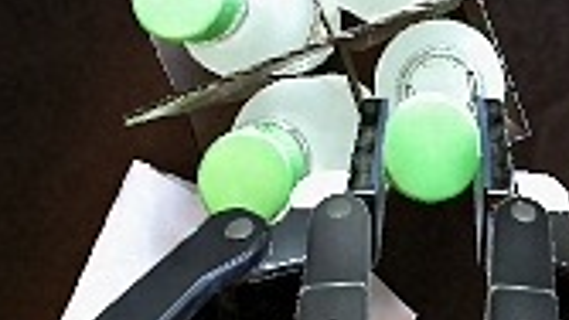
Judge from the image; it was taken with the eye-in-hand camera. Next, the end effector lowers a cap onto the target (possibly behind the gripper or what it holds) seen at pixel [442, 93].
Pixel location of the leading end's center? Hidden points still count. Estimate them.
[431, 141]

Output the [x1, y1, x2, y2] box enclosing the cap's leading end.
[383, 92, 479, 191]

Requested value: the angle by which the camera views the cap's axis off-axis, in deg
5

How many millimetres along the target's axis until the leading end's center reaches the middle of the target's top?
Hard to tell when looking along the axis: about 0 to 18 mm. A side view would help.

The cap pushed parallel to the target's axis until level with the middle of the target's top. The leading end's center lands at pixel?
[431, 139]

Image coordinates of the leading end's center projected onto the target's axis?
[442, 94]

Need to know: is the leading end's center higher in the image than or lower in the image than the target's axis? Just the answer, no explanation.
Lower

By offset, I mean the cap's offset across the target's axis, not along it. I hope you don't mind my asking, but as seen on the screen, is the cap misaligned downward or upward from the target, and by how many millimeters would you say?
Downward, 12.2 mm

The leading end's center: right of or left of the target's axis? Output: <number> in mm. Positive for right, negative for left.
-3.0

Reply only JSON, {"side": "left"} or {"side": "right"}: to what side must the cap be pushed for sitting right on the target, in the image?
{"side": "right"}
